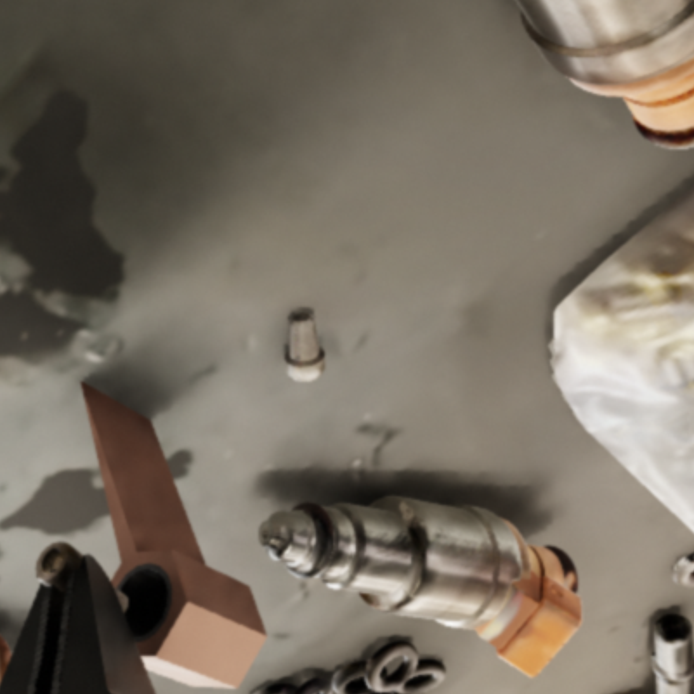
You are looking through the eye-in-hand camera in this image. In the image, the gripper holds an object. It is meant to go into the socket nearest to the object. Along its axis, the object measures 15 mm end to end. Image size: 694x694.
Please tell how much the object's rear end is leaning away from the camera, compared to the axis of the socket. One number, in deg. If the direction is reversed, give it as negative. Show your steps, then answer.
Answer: If it were straight, the object would be seen about 45° from end-on
It's seen about 47° from end-on
Its rear end leans 47 - 45 = 2° further from the camera, so its leading end points nearer to the camera
Final answer: 2
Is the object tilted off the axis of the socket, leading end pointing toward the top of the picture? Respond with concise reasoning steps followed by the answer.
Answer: Leading end at [120, 608]
10 mm back along its center line: [75, 576]
If it were straight, that would be at [71, 588]
The difference has a component of 11.7 px toward the top of the picture
At about 7.66 px/mm, that's 11.7 / 7.66 = 1.5 mm
Its rear end leans asin(1.5 / 10) = 9° that way, so its leading end points toward the bottom of the picture
Final answer: no
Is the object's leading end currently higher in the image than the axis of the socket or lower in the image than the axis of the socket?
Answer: lower
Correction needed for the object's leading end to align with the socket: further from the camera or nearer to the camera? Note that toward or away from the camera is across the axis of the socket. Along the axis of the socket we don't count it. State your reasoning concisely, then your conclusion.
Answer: Leading end at [120, 608], socket at [140, 602]
Gap along the axis ≈ 2.5 mm
Pushed straight in, it lands at [132, 612]
Its miss has a component of 4.8 px further from the camera
Scale that way ≈ 5.14 px/mm
Offset = 4.8 / 5.14 = 0.9 mm
Final answer: nearer
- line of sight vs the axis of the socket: 44°
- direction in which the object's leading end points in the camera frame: [0.62, 0.58, 0.53]
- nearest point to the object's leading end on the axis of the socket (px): [129, 597]
